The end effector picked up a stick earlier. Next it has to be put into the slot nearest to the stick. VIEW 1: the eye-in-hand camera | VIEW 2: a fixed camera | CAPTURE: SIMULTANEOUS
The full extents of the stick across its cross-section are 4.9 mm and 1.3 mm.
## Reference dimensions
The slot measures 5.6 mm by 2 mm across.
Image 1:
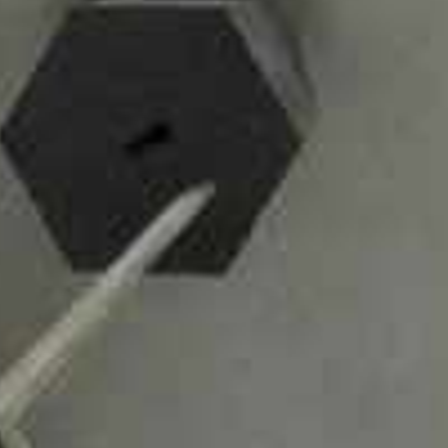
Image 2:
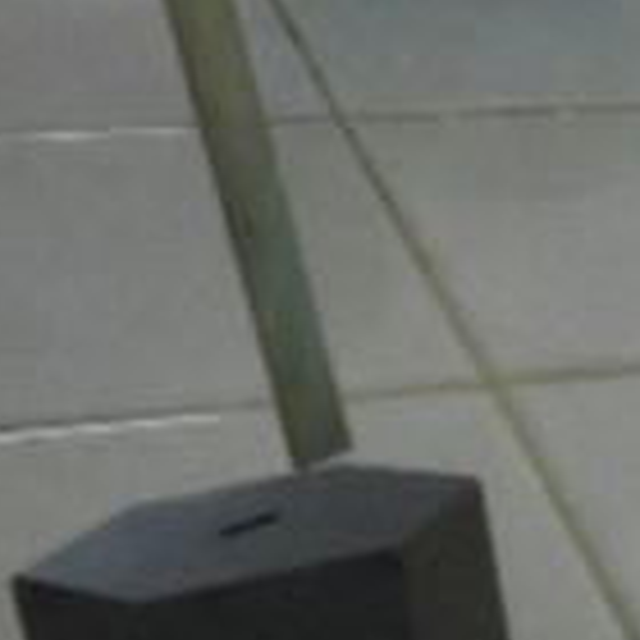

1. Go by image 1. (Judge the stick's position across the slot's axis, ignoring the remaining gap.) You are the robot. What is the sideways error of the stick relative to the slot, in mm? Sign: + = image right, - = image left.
+6.0 mm

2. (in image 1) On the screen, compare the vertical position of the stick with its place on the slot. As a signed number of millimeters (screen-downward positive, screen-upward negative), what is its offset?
+5.8 mm

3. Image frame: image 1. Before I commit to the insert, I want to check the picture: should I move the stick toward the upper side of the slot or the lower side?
Move it toward the upper side in the picture.

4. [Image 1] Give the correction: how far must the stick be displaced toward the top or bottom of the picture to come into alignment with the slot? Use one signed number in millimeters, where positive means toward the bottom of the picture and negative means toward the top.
-5.8 mm

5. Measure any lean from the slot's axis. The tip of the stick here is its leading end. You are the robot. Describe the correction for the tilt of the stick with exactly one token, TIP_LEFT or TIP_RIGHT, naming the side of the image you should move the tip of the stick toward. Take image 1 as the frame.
TIP_LEFT

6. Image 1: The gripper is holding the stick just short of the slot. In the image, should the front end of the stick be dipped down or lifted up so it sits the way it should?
down

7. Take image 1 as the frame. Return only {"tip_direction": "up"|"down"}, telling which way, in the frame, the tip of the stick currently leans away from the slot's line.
{"tip_direction": "up"}

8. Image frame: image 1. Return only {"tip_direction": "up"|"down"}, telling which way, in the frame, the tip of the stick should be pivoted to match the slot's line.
{"tip_direction": "down"}
